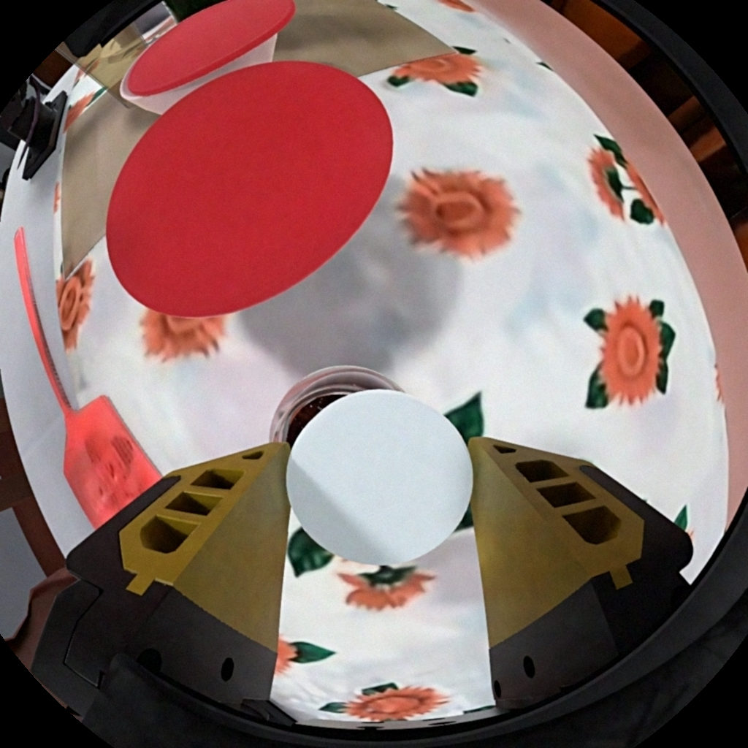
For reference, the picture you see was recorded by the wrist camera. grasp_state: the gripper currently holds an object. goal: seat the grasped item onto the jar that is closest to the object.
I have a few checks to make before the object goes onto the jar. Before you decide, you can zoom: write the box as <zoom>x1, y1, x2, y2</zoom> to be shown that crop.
<zoom>260, 300, 610, 650</zoom>
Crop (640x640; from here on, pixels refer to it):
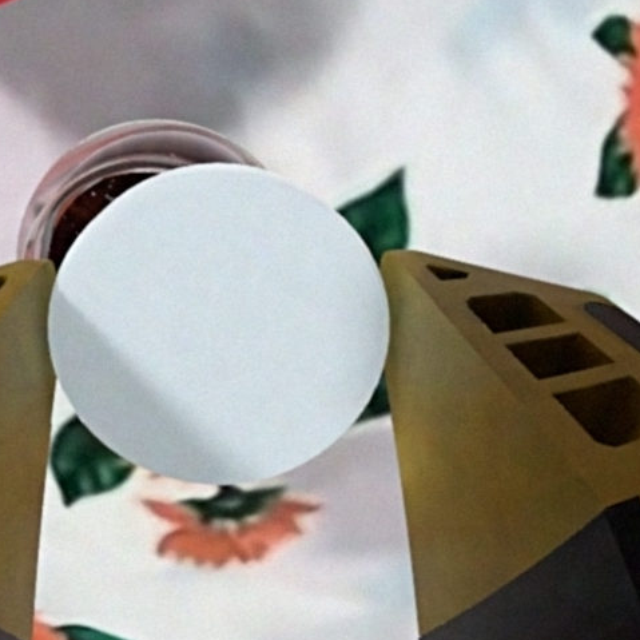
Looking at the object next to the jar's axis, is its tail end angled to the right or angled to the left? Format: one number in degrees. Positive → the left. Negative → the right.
0
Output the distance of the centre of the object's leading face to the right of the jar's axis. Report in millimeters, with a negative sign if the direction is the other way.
14.6
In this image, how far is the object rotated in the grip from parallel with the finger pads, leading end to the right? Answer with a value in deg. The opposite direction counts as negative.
0
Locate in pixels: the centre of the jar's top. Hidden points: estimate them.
(144, 292)
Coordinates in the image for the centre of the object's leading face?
(218, 322)
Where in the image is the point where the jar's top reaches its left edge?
(19, 259)
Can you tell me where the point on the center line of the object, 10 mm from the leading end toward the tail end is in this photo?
(218, 342)
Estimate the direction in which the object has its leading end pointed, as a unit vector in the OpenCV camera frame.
[0.01, -0.01, 1.00]
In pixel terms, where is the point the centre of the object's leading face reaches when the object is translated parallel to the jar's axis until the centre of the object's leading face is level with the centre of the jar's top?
(218, 306)
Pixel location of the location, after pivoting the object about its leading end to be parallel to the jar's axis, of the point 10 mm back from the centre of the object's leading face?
(218, 343)
